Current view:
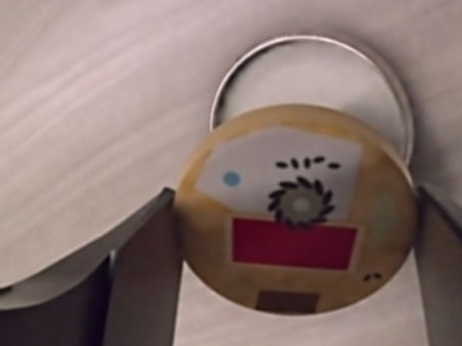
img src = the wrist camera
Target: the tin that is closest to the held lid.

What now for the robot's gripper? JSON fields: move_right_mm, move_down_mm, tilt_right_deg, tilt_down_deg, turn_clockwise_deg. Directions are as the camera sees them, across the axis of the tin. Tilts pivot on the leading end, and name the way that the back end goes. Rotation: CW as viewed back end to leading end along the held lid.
{"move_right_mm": -2.7, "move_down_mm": -17.4, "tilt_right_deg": -13, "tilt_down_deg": -14, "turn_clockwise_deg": 0}
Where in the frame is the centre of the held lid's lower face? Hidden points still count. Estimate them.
(295, 213)
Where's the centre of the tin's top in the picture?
(303, 137)
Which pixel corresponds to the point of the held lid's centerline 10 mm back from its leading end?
(295, 235)
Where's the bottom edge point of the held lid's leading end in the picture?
(294, 297)
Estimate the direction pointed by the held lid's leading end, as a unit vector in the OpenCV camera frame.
[0.02, -0.62, 0.78]
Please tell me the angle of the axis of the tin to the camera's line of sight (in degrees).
19°
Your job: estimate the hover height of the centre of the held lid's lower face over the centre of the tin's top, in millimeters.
22 mm
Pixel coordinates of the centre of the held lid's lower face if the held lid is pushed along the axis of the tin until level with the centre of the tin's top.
(311, 189)
